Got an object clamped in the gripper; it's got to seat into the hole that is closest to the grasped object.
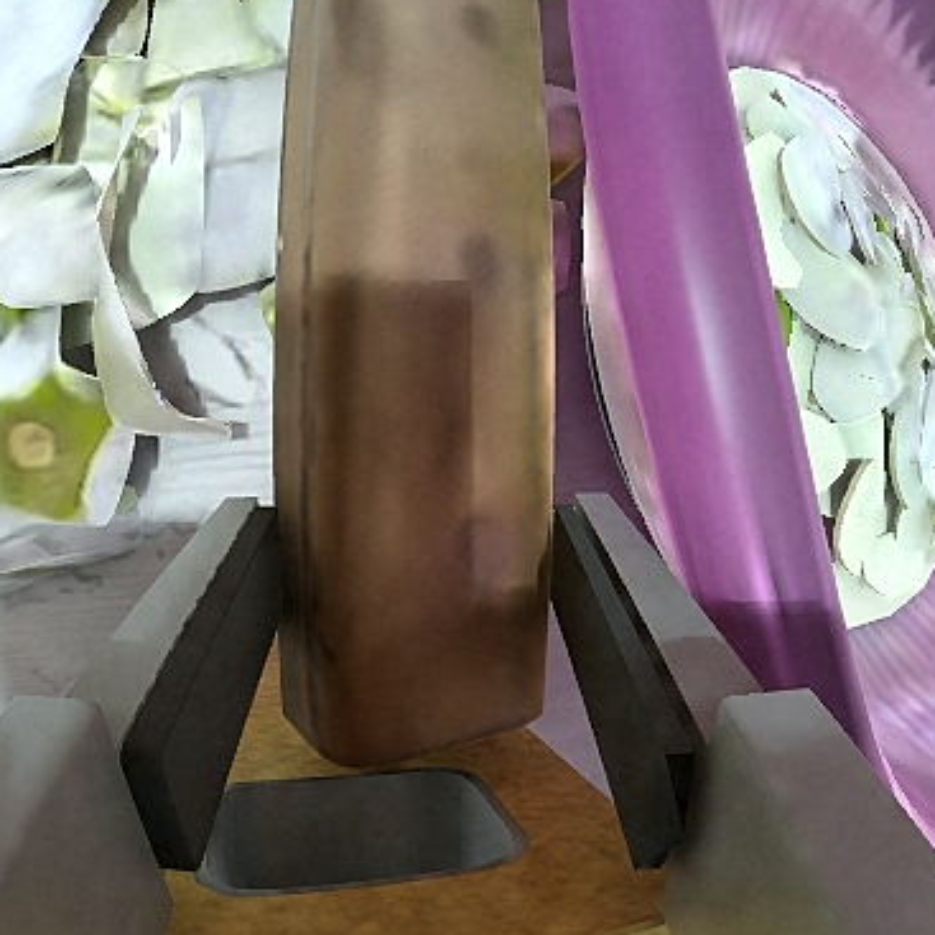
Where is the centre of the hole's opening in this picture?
[352, 823]

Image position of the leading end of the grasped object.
[411, 720]

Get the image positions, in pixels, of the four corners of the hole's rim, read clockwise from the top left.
[210, 786], [460, 767], [530, 856], [204, 893]

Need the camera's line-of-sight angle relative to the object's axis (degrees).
66 deg

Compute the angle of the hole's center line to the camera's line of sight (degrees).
61 deg

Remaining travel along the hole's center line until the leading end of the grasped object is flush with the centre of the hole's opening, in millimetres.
5.6 mm

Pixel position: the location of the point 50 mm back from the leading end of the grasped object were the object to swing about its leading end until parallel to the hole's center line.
[412, 328]

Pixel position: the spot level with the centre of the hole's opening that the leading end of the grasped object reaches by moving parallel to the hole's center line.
[411, 759]

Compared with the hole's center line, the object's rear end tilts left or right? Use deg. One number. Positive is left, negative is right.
0

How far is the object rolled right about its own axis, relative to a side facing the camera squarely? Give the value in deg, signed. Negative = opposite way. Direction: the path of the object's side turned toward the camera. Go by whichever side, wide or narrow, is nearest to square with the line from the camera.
28

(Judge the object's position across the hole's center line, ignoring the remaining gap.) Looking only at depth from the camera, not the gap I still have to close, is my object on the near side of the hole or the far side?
It's on the far side.

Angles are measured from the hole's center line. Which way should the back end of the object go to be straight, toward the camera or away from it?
Away from the camera, by 3°.

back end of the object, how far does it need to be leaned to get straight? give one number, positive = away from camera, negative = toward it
+3°

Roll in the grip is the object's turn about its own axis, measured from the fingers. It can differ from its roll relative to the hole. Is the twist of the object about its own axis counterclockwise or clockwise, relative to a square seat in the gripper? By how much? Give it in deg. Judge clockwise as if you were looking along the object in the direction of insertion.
counterclockwise, 30 deg

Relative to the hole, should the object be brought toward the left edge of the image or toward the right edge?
It should be brought toward the left edge.

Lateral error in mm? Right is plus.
7.3 mm

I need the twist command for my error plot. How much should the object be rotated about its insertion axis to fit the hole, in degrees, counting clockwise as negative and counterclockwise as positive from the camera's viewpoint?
-15°

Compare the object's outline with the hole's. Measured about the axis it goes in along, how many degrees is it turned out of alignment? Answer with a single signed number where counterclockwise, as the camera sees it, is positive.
+15 degrees

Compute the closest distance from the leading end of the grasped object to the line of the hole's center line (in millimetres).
18.9 mm
